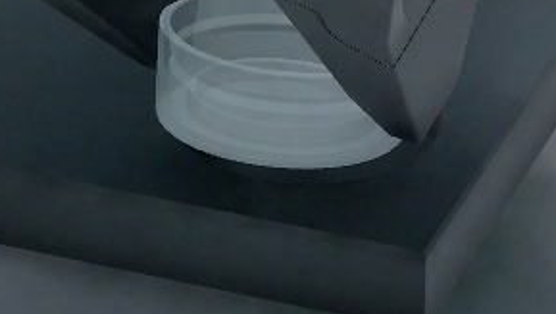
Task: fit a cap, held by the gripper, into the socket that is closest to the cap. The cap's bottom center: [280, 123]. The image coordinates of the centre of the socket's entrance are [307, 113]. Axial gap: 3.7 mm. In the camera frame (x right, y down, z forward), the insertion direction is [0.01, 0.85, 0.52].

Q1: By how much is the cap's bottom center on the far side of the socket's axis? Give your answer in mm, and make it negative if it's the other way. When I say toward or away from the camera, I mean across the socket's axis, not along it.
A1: -9
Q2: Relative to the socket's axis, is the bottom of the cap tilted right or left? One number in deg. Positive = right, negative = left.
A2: -4
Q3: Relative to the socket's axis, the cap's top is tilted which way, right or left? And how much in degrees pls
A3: 4 deg right
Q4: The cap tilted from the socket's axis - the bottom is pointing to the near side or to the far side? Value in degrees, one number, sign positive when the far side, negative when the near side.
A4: -9
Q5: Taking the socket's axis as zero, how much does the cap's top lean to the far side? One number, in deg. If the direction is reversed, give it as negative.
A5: +9
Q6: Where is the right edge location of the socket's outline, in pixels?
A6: [443, 114]
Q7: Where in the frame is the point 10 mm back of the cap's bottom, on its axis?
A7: [287, 43]
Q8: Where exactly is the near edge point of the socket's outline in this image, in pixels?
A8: [306, 184]
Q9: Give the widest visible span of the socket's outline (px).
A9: 272
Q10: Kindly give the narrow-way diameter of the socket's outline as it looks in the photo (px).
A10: 137
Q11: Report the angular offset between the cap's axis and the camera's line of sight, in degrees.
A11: 69
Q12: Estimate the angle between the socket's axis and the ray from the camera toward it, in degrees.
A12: 60
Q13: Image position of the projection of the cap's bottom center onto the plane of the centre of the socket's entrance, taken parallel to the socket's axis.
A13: [280, 150]
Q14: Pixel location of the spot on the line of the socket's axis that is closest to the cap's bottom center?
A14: [307, 86]
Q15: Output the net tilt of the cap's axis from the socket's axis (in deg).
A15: 10
